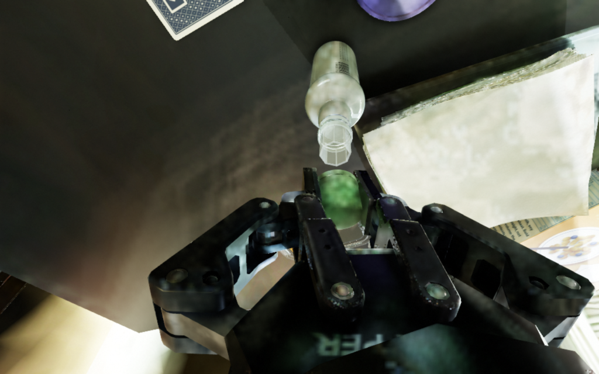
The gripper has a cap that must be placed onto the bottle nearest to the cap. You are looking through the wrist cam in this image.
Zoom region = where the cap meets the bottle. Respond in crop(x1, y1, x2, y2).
crop(290, 90, 430, 230)
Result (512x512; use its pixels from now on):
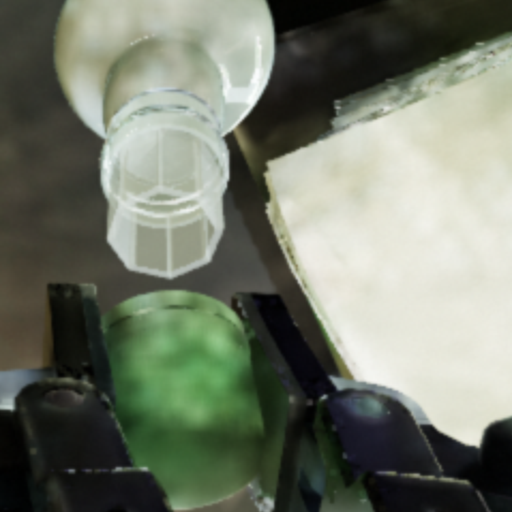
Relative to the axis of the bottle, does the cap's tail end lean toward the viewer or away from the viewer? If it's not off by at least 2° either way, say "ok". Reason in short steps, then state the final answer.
If it were straight, the cap would be seen about 43° from end-on
It's seen about 48° from end-on
Its tail end leans 48 - 43 = 5° away from the viewer, so its leading end points toward the viewer
Answer: Away
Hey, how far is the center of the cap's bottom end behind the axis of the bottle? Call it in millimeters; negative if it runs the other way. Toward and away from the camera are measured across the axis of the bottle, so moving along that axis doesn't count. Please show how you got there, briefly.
Leading end at [165, 346], bottle at [164, 233]
Gap along the axis ≈ 31.3 mm
Pushed straight on, it lands at [164, 226]
Its miss has a component of 7.1 px toward the viewer
Scale that way ≈ 4.53 px/mm
Offset = 7.1 / 4.53 = 1.6 mm
Answer: -1.6
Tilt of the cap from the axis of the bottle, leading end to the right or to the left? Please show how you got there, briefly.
Leading end at [165, 346]
20 mm back along its center line: [177, 448]
If it were straight, that would be at [166, 441]
The difference has a component of 11.3 px to the right
At about 7.05 px/mm, that's 11.3 / 7.05 = 1.6 mm
Its tail end leans asin(1.6 / 20) = 5° that way, so its leading end points to the left
Answer: Left
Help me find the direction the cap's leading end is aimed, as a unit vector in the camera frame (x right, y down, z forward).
[-0.01, -0.74, 0.67]
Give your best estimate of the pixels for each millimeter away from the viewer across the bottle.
4.5
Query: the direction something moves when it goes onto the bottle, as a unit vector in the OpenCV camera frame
[0.08, -0.68, 0.72]
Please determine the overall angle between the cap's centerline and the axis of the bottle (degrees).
7°
